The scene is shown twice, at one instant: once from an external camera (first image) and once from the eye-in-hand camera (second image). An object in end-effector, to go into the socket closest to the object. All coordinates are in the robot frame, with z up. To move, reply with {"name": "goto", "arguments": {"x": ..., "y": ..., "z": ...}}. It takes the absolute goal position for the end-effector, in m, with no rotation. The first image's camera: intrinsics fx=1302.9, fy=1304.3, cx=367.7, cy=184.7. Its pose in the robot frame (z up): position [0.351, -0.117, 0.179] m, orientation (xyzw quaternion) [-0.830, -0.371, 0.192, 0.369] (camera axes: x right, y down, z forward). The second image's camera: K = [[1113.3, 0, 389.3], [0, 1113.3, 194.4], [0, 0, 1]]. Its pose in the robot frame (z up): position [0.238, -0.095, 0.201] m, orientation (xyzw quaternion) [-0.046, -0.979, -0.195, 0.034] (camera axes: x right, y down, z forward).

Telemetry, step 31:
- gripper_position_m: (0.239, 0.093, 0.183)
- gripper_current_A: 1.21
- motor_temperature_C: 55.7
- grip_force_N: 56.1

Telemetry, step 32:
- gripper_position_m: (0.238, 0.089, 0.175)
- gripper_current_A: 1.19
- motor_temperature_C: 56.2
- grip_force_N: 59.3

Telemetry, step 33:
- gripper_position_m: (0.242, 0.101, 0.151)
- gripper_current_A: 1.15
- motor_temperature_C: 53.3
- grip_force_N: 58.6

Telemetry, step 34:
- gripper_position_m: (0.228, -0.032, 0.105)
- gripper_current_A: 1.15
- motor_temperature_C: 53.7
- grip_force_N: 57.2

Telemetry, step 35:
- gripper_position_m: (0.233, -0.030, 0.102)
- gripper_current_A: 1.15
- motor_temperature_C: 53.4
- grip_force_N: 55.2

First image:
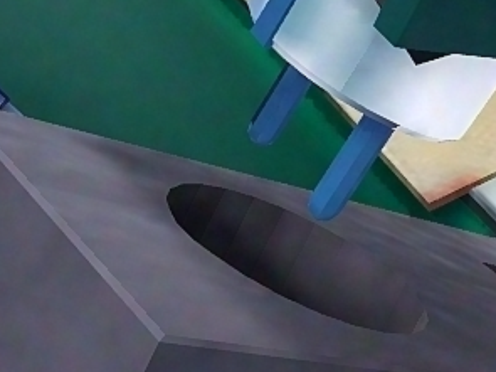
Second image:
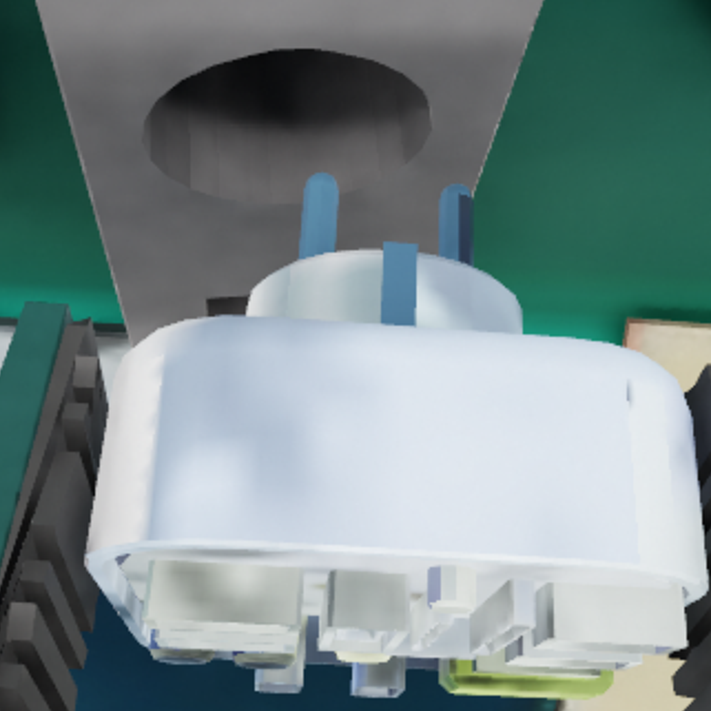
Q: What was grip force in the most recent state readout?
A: 55.2 N

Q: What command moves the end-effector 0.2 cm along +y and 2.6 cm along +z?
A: {"name": "goto", "arguments": {"x": 0.233, "y": -0.028, "z": 0.128}}

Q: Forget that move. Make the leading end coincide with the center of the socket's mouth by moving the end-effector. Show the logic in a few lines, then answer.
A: Now at (0.233, -0.030, 0.102)
Move by (0.013, -0.008, -0.001)
x: 0.233 + 0.013 = 0.246
y: -0.030 - 0.008 = -0.038
z: 0.102 - 0.001 = 0.101
Final answer: {"name": "goto", "arguments": {"x": 0.246, "y": -0.038, "z": 0.101}}
